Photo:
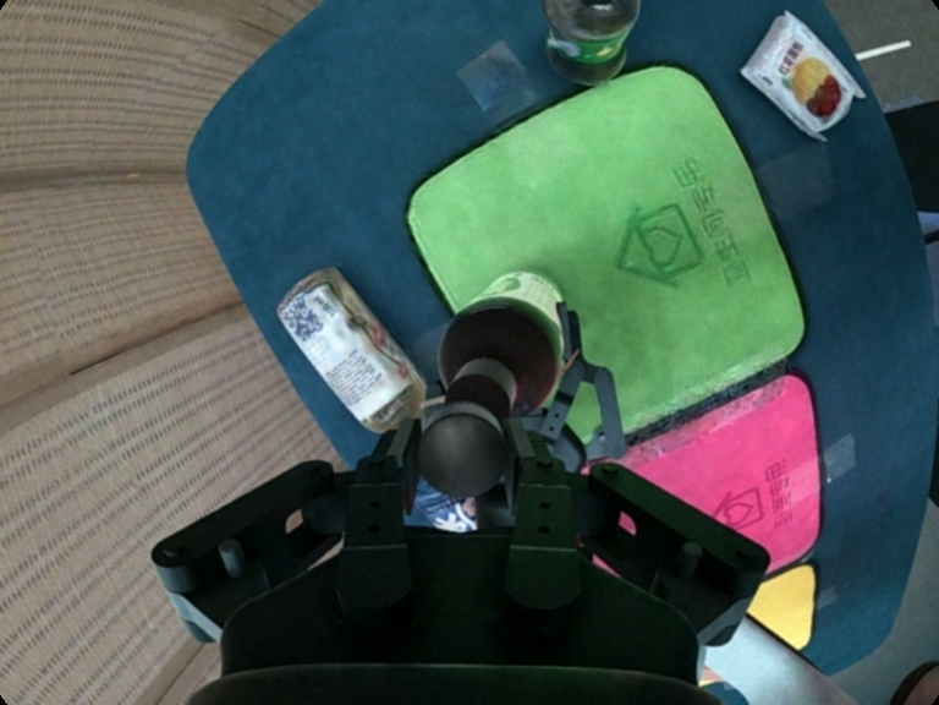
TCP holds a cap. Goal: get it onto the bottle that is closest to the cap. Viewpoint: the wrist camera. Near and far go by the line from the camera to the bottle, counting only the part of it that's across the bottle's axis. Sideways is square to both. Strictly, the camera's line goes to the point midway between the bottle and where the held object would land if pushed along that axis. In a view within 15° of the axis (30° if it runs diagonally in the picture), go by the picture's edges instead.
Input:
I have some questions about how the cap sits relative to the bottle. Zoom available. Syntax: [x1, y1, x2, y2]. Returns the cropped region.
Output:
[400, 350, 570, 520]
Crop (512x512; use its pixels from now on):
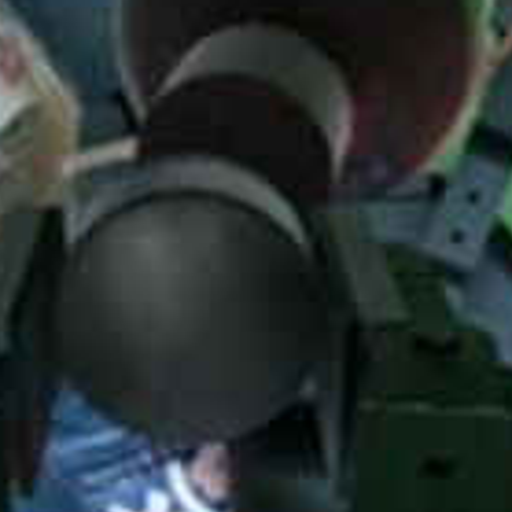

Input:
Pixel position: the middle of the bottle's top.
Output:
(232, 168)

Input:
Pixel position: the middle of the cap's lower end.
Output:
(187, 272)

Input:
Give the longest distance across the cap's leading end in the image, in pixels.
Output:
246

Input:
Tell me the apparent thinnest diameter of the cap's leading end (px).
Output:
233

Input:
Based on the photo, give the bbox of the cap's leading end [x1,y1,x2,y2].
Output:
[65, 152, 309, 385]

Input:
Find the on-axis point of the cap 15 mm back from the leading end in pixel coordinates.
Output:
(187, 305)

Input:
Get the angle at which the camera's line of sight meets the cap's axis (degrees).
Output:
16

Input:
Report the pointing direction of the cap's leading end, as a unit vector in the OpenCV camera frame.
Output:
[-0.02, -0.06, 1.00]

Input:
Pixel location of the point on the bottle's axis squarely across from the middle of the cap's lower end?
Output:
(215, 202)

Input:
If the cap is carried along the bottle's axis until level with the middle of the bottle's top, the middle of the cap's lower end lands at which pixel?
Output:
(206, 235)

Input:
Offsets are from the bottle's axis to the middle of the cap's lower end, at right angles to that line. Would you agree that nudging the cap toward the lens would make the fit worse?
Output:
No

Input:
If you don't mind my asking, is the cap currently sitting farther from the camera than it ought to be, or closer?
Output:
farther

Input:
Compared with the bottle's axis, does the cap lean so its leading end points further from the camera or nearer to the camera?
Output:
Further

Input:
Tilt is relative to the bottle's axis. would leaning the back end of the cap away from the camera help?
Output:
yes

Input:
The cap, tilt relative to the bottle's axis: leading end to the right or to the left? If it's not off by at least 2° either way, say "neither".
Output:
Left

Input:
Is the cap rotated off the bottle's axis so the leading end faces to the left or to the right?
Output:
Left
